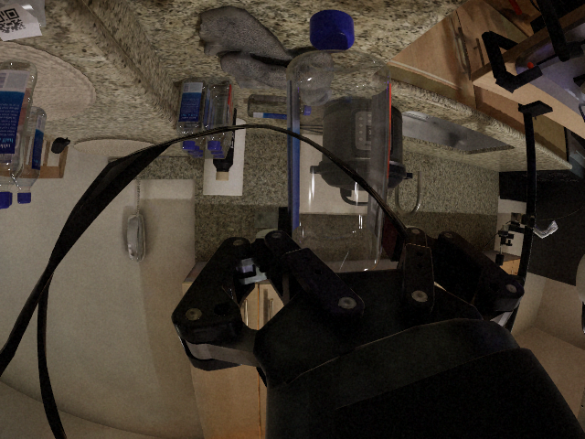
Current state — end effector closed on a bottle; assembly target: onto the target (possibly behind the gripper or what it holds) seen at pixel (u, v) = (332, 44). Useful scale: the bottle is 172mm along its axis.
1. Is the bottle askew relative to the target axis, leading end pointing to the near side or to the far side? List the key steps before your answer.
If it were straight, the bottle would be seen about 59° from end-on
It's seen about 73° from end-on
Its tail end leans 73 - 59 = 14° to the far side, so its leading end points to the near side
Answer: near side

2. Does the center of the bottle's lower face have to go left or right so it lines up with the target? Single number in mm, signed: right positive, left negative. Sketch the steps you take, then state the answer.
Leading end at [337, 60], target at [332, 44]
Gap along the axis ≈ 18.6 mm
Pushed straight on, it lands at [336, 38]
Its miss has a component of 4.7 px right
Scale that way ≈ 1.51 px/mm
Offset = 4.7 / 1.51 = 3.1 mm
Answer: -3.1

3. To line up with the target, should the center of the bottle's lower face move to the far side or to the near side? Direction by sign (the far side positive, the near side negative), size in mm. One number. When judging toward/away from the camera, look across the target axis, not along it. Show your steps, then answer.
Leading end at [337, 60], target at [332, 44]
Gap along the axis ≈ 18.6 mm
Pushed straight on, it lands at [336, 38]
Its miss has a component of 5.9 px to the near side
Scale that way ≈ 0.81 px/mm
Offset = 5.9 / 0.81 = 7.3 mm
Answer: 7.3
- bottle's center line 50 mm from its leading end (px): [337, 137]
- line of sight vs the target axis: 55 deg
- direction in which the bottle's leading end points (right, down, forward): [-0.01, -0.95, -0.32]
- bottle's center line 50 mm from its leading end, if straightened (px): [337, 134]
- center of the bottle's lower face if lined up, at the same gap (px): [332, 66]
